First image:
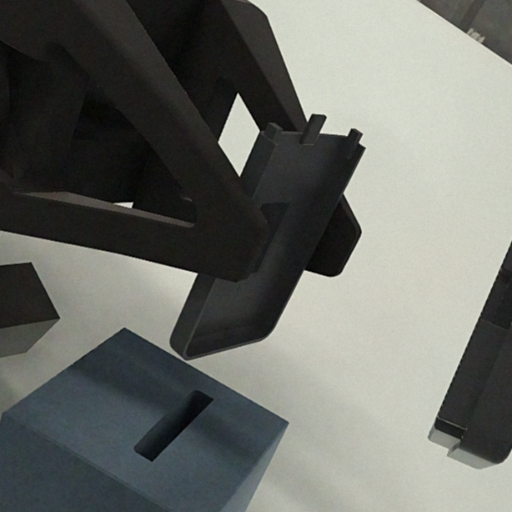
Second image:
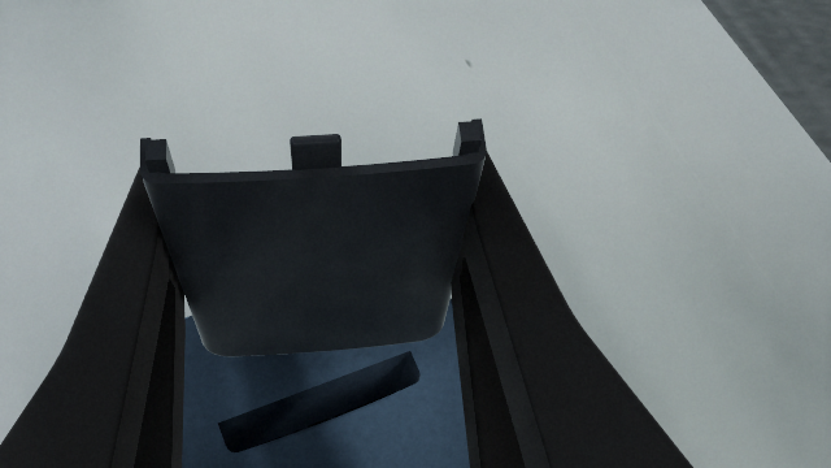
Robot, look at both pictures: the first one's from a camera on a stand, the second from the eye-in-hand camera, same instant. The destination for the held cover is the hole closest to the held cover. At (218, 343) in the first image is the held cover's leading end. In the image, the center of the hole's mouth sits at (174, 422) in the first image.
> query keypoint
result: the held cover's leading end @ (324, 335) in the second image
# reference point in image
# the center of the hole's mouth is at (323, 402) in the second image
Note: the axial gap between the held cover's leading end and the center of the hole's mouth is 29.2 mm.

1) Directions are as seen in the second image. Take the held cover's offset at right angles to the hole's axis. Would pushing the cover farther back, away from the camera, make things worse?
Yes

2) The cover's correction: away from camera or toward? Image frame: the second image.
Toward the camera.

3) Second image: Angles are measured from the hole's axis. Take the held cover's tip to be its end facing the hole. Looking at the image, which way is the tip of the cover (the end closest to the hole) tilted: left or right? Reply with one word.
right

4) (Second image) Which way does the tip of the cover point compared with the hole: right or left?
Right

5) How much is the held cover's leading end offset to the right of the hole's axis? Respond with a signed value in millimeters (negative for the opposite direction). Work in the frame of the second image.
-1.2

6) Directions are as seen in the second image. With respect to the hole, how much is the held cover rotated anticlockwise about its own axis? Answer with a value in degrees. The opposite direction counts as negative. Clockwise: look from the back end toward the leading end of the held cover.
-17

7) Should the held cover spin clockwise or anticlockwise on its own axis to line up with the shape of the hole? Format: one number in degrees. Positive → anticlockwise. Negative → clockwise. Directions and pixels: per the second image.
17

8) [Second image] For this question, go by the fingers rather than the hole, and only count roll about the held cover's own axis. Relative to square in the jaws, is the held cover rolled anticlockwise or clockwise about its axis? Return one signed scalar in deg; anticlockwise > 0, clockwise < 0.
1
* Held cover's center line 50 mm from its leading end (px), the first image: (300, 169)
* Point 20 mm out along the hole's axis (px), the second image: (327, 369)
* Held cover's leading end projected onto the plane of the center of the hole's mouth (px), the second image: (318, 388)
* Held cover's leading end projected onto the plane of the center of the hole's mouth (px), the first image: (183, 427)

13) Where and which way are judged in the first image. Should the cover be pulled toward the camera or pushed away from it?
pushed

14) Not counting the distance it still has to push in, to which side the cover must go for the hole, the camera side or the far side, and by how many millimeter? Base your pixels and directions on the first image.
To the far side, 0.9 mm.

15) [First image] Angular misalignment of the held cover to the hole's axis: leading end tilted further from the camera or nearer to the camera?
Nearer

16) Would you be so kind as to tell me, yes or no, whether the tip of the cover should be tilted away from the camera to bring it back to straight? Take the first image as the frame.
Yes
